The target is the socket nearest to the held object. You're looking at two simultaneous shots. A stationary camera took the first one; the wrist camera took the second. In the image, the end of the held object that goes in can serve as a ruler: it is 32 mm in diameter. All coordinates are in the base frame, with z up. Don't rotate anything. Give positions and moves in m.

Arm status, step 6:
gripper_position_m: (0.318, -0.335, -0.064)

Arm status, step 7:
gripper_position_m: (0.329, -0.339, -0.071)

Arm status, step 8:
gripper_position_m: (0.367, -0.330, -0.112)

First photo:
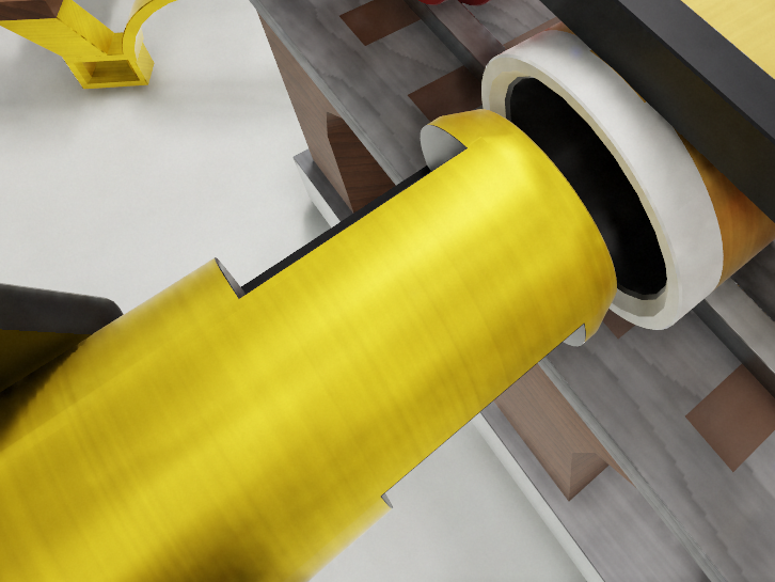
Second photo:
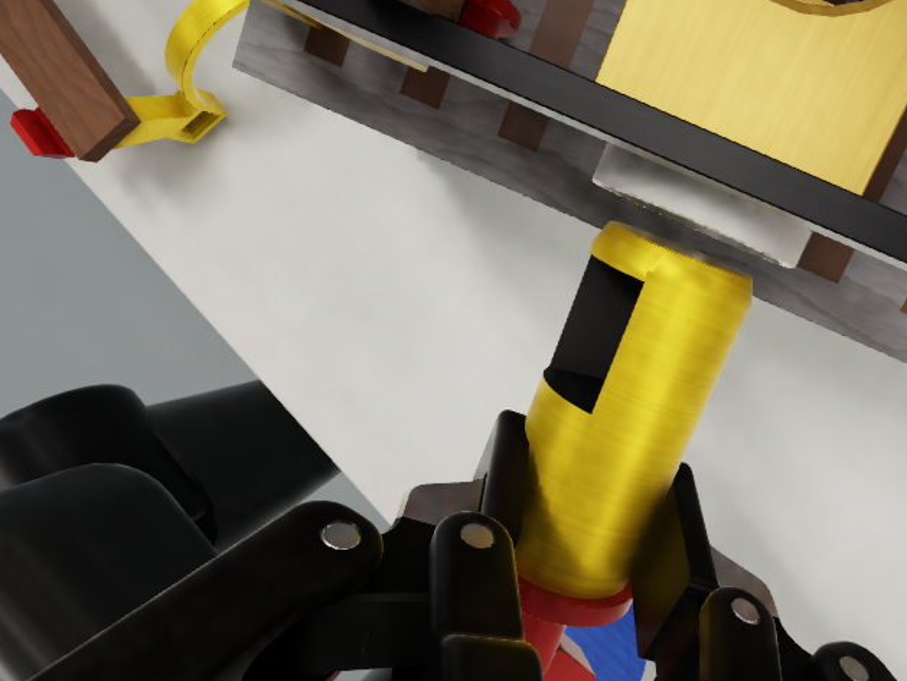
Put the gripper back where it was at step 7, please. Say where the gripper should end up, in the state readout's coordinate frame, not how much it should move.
(0.329, -0.339, -0.071)
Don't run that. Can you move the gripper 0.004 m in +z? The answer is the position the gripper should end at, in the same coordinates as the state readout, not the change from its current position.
(0.367, -0.330, -0.108)
